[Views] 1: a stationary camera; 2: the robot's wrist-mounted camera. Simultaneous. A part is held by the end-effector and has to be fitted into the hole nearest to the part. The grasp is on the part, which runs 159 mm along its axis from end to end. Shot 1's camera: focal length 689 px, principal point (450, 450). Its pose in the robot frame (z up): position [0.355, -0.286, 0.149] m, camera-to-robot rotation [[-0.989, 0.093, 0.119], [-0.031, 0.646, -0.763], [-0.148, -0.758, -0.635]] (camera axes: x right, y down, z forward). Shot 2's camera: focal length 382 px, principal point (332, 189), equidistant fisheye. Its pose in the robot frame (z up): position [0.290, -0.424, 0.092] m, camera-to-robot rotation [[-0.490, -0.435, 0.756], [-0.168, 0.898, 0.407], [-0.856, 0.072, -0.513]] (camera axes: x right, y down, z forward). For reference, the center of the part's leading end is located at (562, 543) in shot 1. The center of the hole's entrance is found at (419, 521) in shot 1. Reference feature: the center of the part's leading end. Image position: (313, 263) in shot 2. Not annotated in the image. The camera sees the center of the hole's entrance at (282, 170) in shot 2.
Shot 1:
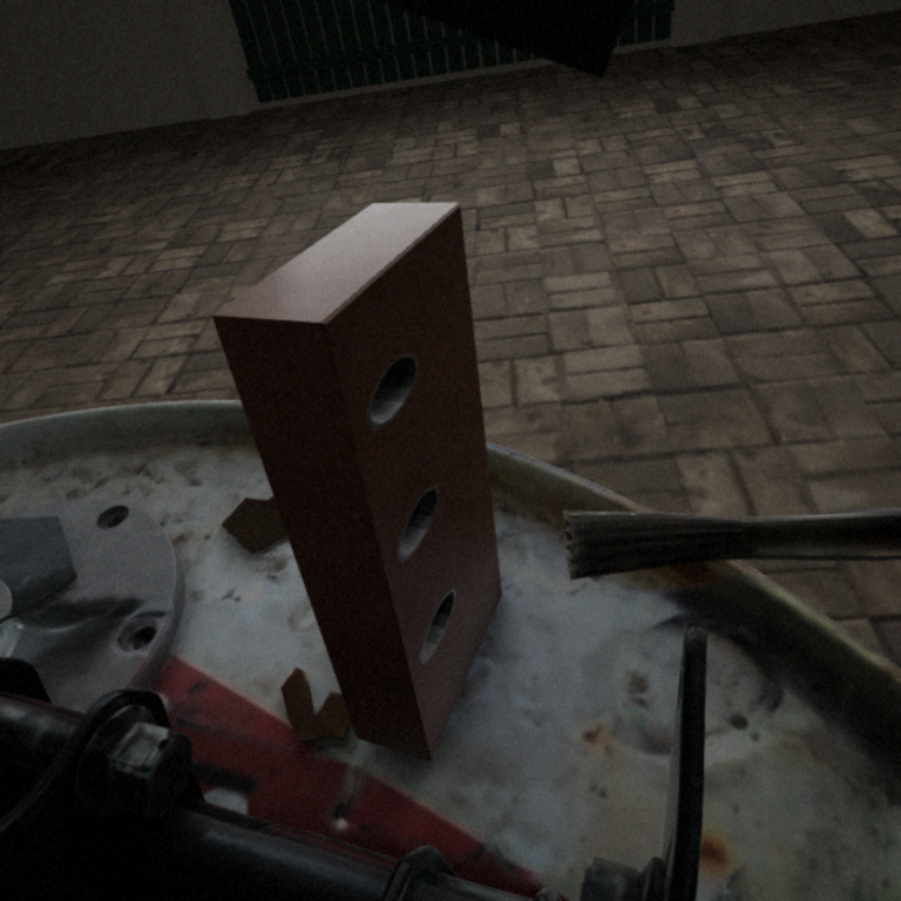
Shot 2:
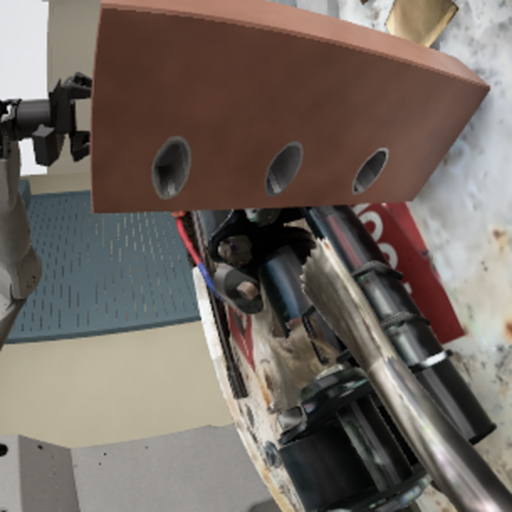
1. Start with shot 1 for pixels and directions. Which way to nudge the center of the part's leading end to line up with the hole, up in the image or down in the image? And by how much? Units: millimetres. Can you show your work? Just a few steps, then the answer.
Leading end at (562, 543), hole at (419, 521)
Gap along the axis ≈ 30.2 mm
Pushed straight in, it lands at (414, 517)
Its miss has a component of 3.4 px up in the image
Scale that way ≈ 4.97 px/mm
Offset = 3.4 / 4.97 = 0.7 mm
So: Down, 0.7 mm
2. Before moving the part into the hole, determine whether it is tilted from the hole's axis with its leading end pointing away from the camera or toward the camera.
Toward
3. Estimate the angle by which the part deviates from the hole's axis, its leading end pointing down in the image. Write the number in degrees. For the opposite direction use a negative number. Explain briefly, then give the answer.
Leading end at (562, 543)
50 mm back along its center line: (862, 542)
If it were straight, that would be at (873, 598)
The difference has a component of 55.6 px up in the image
At about 6.14 px/mm, that's 55.6 / 6.14 = 9.1 mm
Its tail end leans asin(9.1 / 50) = 10° that way, so its leading end points down in the image
So: 10
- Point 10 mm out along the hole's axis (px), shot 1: (465, 529)
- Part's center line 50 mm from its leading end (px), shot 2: (439, 448)
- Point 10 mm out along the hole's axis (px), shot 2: (295, 196)
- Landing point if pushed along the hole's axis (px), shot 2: (272, 175)
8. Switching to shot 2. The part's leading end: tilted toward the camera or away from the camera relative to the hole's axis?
Away
